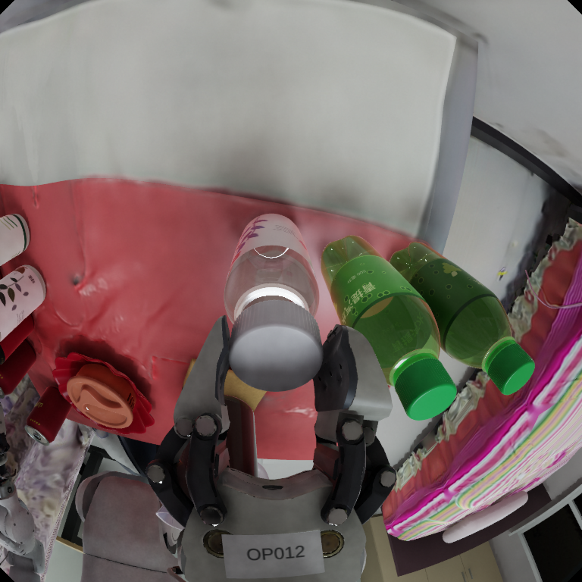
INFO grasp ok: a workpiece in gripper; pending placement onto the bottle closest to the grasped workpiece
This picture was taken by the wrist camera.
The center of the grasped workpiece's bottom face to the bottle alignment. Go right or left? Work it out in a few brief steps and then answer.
Leading end at (275, 337), bottle at (271, 323)
Gap along the axis ≈ 21.7 mm
Pushed straight on, it lands at (274, 313)
Its miss has a component of 3.2 px right
Scale that way ≈ 1.81 px/mm
Offset = 3.2 / 1.81 = 1.8 mm
Answer: Left
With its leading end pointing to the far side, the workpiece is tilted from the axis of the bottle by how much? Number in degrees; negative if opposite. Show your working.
If it were straight, the workpiece would be seen about 37° from end-on
It's seen about 38° from end-on
Its rear end leans 38 - 37 = 1° to the far side, so its leading end points to the near side
Answer: -1
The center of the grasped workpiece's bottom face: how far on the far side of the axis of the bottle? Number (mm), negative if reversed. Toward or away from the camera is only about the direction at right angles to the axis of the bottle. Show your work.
Leading end at (275, 337), bottle at (271, 323)
Gap along the axis ≈ 21.7 mm
Pushed straight on, it lands at (274, 313)
Its miss has a component of 10.5 px to the near side
Scale that way ≈ 1.51 px/mm
Offset = 10.5 / 1.51 = 7.0 mm
Answer: -7.0
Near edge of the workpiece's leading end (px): (275, 299)
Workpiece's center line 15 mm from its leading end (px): (275, 358)
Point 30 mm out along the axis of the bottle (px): (272, 359)
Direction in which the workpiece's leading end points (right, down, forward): [-0.05, -0.48, 0.87]
